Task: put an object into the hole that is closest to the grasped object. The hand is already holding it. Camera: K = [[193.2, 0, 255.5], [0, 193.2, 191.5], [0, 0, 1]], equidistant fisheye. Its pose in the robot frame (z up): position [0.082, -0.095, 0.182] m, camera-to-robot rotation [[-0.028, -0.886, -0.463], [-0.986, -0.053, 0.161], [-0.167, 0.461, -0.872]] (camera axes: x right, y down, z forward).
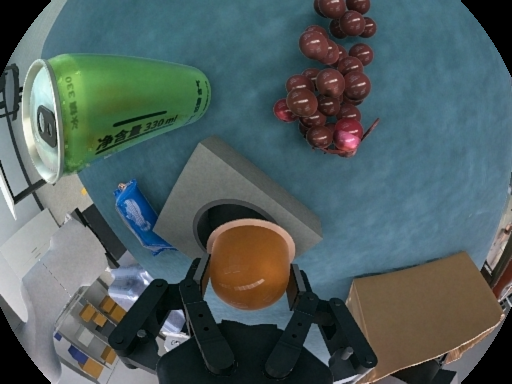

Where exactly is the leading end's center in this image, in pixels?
[250, 253]
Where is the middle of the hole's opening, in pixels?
[236, 239]
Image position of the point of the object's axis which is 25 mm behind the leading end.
[249, 275]
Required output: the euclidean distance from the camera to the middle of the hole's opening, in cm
19.8 cm
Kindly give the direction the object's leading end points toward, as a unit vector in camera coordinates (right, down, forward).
[0.02, -0.49, 0.87]
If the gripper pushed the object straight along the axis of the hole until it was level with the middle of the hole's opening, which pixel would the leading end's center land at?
[254, 239]
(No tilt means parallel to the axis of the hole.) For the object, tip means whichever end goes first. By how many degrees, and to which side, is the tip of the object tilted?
9° to the left
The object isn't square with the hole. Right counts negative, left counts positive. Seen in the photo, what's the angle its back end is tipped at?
-9°
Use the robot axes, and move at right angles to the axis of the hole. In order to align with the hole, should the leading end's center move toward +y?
Yes
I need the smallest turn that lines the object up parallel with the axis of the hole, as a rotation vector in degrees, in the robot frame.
[-8, 2, 0]
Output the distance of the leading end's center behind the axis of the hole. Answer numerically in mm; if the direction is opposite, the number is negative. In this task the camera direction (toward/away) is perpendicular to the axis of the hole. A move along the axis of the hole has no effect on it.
-8
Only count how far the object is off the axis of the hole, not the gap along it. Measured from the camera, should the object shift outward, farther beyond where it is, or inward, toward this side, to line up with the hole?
Outward
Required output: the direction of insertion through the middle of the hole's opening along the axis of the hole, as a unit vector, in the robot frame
[0.00, 0.00, -1.00]
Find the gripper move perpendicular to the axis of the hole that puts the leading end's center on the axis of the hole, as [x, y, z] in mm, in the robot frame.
[-2.6, 18.9, 0.0]
